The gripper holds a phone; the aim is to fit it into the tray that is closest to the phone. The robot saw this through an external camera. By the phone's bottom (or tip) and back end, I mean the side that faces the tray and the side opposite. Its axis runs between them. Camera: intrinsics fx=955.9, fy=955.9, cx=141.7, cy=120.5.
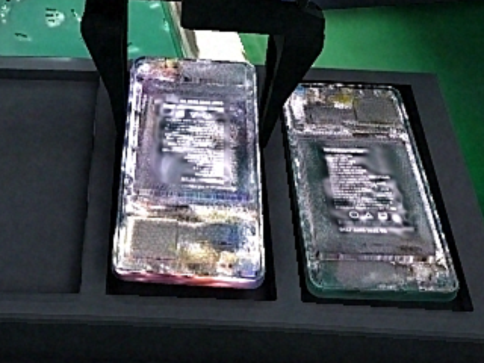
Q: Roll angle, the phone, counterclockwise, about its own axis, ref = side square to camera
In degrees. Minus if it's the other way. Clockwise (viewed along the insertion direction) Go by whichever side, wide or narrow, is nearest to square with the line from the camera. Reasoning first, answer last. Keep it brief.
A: Across its bottom, its midline runs from (122, 159) to (259, 168)
Square to the camera, that would run from (122, 157) to (259, 170)
So it's rolled about 3° counterclockwise
Answer: 3

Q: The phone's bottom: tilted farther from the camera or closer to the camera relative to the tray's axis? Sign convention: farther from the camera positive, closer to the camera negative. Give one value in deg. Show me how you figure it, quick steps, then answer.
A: If it were straight, the phone would be seen about 48° from end-on
It's seen about 44° from end-on
Its back end leans 48 - 44 = 4° closer to the camera, so its bottom points farther from the camera
Answer: 4

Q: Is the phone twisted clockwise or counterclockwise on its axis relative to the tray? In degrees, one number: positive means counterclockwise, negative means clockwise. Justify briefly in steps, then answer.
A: Across its bottom, its midline runs from (122, 159) to (259, 168)
Matched to the tray, that would run from (122, 160) to (258, 167)
So it's rolled about 1° clockwise
Answer: -1

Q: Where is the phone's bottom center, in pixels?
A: (190, 164)

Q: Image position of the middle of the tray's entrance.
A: (189, 172)

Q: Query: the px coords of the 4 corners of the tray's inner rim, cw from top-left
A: (120, 72), (255, 79), (278, 303), (102, 294)

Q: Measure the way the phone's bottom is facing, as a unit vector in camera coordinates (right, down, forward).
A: [-0.03, 0.73, 0.68]

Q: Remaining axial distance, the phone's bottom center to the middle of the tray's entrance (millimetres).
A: 6.6 mm

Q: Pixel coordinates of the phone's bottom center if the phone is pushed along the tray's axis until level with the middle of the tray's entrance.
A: (189, 172)

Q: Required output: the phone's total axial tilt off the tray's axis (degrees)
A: 3
